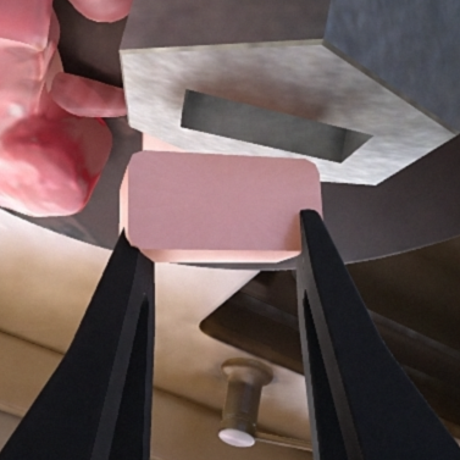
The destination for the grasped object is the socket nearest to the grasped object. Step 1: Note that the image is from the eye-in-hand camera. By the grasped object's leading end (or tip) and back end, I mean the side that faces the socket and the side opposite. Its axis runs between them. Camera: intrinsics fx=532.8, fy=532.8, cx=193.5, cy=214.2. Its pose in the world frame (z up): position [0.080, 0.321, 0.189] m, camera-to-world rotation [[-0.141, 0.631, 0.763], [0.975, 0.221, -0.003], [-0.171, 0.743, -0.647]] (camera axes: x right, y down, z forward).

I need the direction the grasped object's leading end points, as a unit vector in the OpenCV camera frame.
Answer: [-0.02, -0.98, 0.20]
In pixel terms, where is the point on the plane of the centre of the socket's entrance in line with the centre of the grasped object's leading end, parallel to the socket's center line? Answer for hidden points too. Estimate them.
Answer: [225, 117]
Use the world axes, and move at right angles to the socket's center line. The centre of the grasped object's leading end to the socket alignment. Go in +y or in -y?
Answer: +y
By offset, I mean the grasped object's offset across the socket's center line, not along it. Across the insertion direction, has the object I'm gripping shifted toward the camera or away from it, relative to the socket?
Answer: It has shifted toward the camera.
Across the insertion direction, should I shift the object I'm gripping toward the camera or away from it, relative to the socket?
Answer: I should shift it away from the camera.
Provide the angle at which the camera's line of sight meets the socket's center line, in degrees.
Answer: 68 degrees
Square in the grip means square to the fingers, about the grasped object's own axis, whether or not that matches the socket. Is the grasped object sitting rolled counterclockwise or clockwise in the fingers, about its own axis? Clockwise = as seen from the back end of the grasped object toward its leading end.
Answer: Clockwise
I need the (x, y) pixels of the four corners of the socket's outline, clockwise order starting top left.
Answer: [185, 88], [375, 134], [338, 165], [179, 127]
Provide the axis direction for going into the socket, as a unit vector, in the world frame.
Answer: [-0.47, 0.00, -0.88]
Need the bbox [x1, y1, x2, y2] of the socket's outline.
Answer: [179, 88, 375, 165]
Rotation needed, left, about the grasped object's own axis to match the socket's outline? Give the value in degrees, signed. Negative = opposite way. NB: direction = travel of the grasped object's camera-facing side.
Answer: 8
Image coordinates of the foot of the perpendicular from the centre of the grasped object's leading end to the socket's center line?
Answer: [258, 181]
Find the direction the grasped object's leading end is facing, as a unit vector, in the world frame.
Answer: [-0.46, -0.24, -0.86]
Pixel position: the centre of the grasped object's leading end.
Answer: [214, 169]
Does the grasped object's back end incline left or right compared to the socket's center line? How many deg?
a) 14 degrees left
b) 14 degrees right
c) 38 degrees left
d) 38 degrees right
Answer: b
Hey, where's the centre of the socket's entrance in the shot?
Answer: [269, 130]
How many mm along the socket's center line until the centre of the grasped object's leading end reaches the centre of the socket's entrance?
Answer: 12 mm
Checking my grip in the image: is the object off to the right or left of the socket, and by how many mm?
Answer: Left, 10 mm
